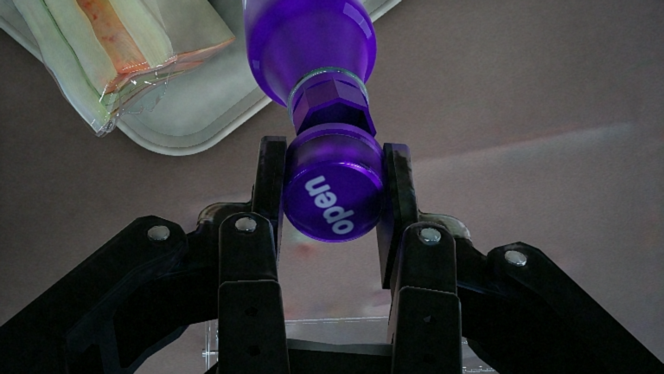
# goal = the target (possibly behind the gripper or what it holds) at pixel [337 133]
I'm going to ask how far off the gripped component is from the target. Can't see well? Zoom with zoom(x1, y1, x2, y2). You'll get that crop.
zoom(260, 60, 430, 230)
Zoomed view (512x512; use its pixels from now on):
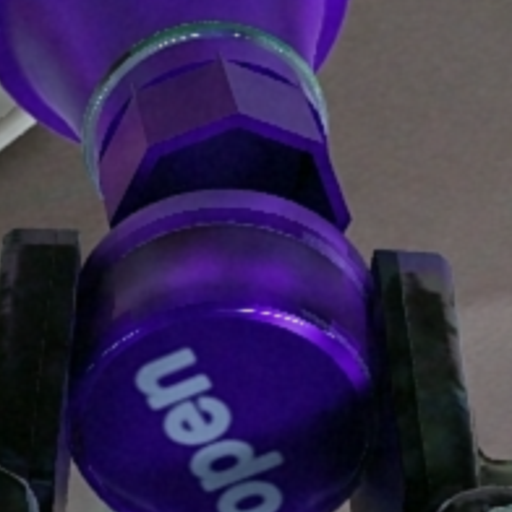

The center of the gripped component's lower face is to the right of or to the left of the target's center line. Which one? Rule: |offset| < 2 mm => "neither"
Left

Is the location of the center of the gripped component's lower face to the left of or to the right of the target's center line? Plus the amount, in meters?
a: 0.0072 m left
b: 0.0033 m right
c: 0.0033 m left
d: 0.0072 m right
c

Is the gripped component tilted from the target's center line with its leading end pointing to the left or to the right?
Right

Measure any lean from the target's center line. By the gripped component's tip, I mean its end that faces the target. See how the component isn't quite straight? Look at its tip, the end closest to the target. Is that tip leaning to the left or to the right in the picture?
Right

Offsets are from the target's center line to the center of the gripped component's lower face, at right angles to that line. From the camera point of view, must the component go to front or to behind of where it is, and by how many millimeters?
To front, 2.5 mm

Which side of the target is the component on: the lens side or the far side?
the far side
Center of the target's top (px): (232, 222)
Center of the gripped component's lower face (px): (225, 324)
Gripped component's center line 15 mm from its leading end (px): (223, 418)
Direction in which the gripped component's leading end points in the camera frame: [0.01, -0.58, 0.82]
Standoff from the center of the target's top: 0.0132 m
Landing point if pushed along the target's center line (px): (206, 252)
